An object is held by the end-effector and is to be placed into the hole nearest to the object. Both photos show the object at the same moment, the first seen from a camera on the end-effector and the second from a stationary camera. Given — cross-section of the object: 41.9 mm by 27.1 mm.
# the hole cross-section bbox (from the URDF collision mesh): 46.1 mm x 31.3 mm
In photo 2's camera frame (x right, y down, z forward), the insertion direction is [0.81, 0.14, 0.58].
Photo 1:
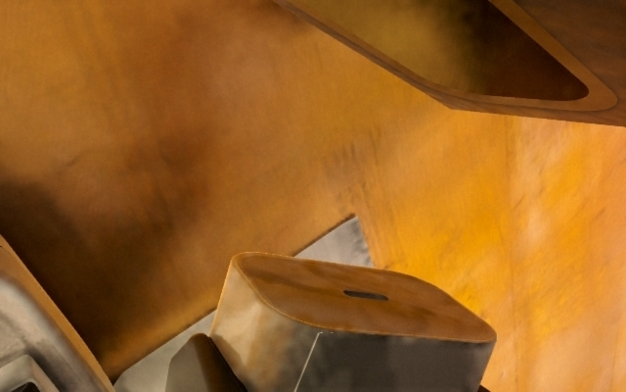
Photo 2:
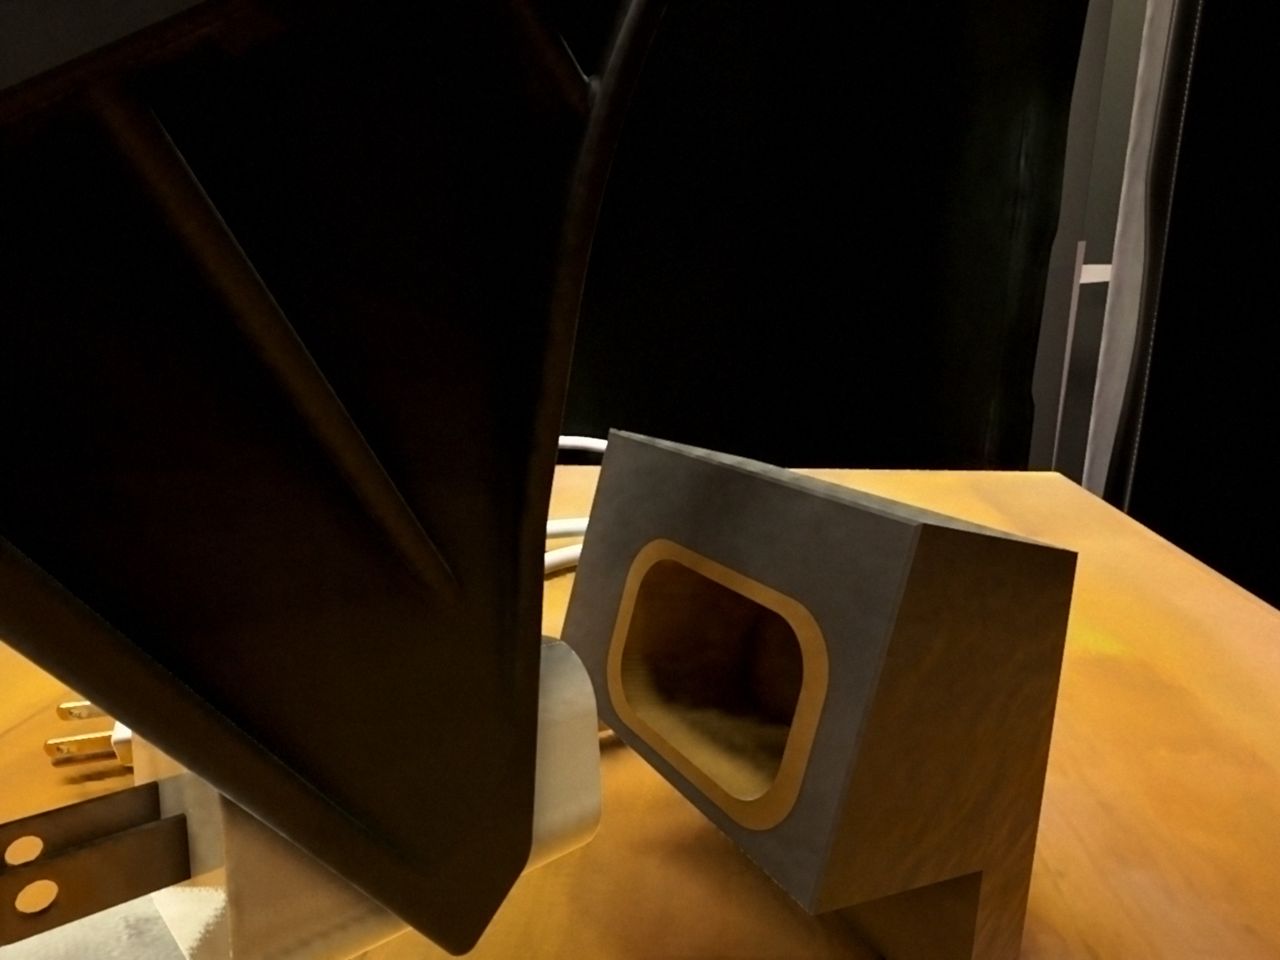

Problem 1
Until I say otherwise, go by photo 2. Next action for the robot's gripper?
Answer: Swing the object's rear end 13° toward the top of the picture and 5° further from the camera, pivoting on its leading end. Roll it 14° clockwise, as seen from its rear end. Move the object 7.4 mm toward the top of the picture and 3.3 mm further from the camera. Then guide it straight in.

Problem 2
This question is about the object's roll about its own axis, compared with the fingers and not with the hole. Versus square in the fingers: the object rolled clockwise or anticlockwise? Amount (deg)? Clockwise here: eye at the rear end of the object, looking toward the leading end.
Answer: 0°

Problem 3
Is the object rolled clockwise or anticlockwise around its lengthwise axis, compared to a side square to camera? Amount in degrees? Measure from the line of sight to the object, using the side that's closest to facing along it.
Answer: 20° clockwise
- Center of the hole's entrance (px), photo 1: (444, 44)
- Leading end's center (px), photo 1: (366, 295)
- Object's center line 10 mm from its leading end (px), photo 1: (347, 351)
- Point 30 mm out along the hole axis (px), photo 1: (384, 238)
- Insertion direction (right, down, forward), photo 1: [0.30, -0.95, 0.04]
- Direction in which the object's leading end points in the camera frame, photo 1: [0.29, -0.94, -0.20]
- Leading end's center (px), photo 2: (506, 719)
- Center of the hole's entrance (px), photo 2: (699, 668)
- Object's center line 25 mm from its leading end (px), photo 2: (329, 776)
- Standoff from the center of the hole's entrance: 39.3 mm
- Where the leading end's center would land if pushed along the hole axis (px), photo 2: (713, 711)
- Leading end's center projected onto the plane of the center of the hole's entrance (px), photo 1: (438, 59)
